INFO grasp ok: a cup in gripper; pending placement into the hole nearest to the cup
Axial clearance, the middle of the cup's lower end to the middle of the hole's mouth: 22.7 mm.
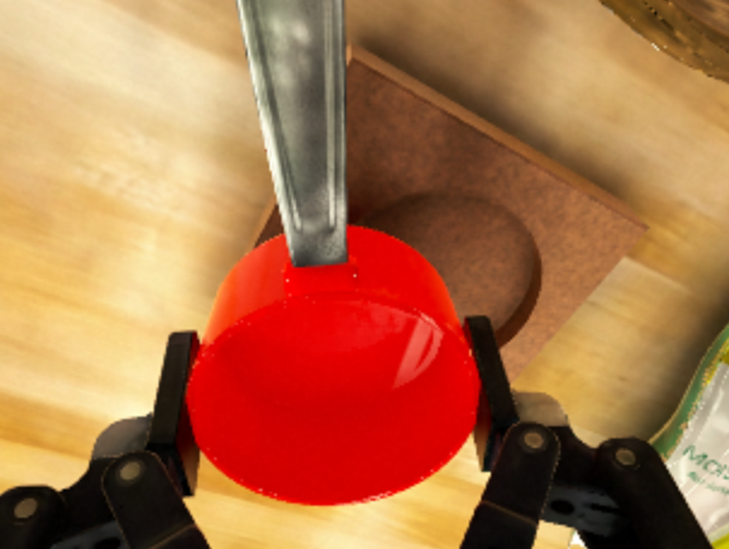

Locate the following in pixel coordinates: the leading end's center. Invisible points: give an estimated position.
(334, 328)

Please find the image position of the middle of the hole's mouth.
(433, 291)

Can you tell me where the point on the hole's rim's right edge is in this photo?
(542, 277)

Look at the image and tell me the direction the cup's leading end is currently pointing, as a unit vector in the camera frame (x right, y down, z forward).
[-0.09, -0.56, 0.82]

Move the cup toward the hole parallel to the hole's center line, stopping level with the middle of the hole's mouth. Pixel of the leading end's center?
(334, 286)

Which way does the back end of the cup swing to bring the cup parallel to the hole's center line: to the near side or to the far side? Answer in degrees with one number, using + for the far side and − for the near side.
-0.2

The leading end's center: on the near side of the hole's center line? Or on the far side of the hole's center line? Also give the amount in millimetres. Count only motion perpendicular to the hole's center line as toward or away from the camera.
near side, 7.3 mm

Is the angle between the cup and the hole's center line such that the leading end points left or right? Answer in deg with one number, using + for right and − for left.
-0.7
